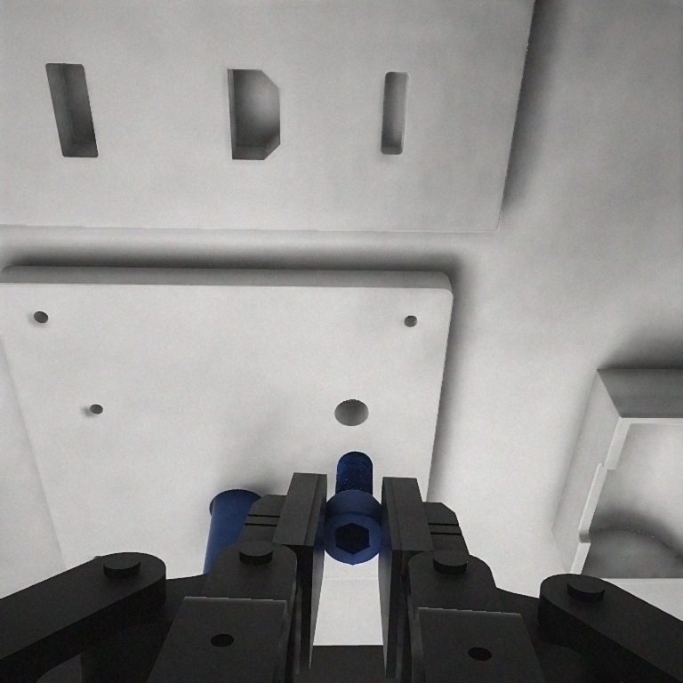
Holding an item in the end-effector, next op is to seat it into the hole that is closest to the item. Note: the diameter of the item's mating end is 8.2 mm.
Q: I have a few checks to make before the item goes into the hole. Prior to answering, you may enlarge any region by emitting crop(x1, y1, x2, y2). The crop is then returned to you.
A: crop(170, 260, 520, 610)
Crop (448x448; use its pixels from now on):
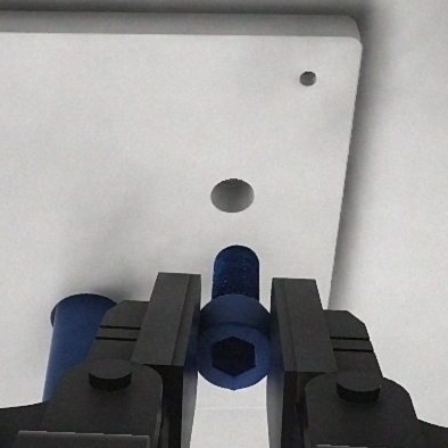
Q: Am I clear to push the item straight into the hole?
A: Not yet. Tilt the item's back end 3° to the right and 14° further from the camera, pivoting on its leading end. Shift the item 6.8 mm further from the camera. Then push it straight in.
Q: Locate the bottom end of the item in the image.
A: (236,263)
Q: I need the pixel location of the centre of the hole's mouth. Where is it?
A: (232,196)
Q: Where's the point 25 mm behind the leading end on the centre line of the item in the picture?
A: (233,344)
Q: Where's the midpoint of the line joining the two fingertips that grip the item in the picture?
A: (233,351)
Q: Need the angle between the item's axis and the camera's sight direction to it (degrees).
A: 31°
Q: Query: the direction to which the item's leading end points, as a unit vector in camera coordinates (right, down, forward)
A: [0.04, -0.36, 0.93]
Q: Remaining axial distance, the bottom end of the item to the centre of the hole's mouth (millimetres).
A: 26.7 mm
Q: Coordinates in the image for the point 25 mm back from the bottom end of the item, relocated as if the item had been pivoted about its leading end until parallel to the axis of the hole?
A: (242,372)
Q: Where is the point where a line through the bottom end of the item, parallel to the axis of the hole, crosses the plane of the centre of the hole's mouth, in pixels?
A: (231,171)
